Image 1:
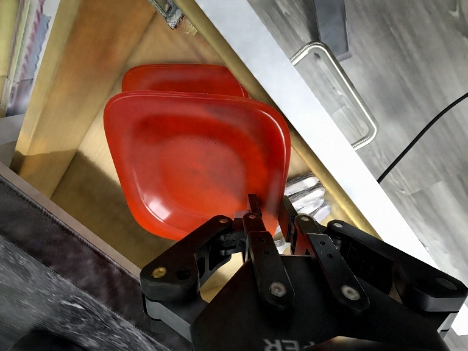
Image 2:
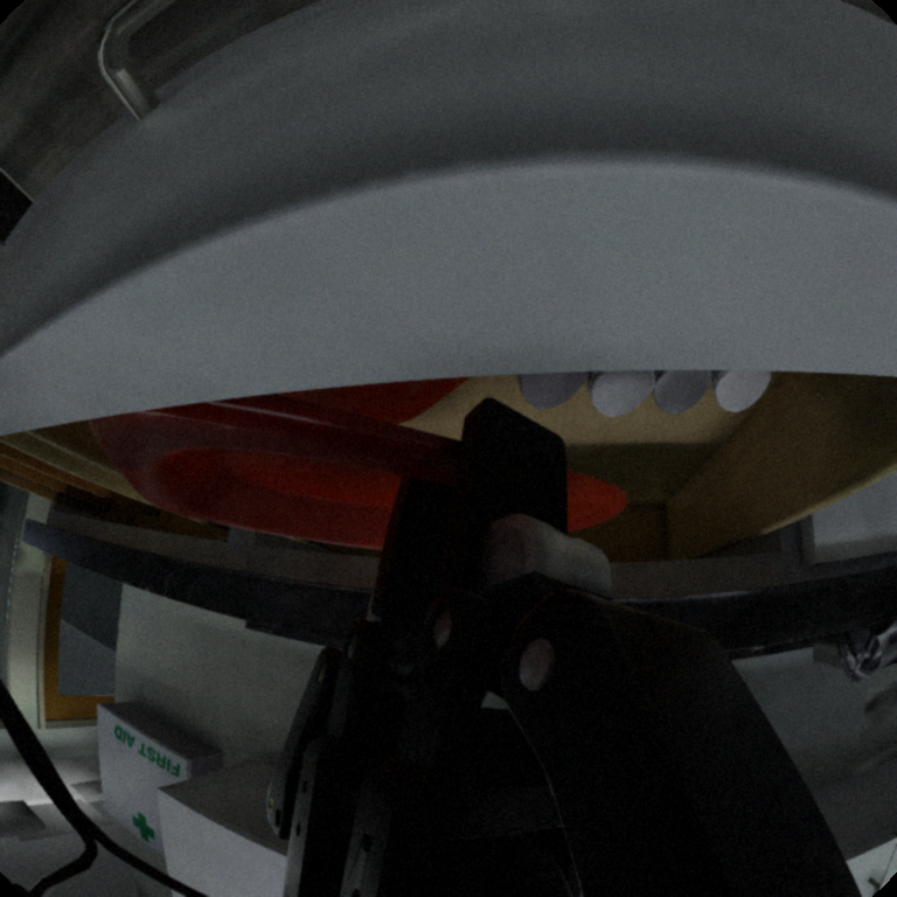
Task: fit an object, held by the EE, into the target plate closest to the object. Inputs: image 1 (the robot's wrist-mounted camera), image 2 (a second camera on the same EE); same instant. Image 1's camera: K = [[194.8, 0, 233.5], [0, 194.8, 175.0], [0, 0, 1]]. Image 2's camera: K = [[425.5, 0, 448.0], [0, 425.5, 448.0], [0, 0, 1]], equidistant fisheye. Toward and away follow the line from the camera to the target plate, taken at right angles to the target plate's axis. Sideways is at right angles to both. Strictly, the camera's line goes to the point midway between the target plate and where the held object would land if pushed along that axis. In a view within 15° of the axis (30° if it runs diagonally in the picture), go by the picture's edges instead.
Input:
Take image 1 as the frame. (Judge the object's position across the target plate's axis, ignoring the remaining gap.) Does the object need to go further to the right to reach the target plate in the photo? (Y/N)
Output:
N
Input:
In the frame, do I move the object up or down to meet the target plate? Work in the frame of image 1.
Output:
up
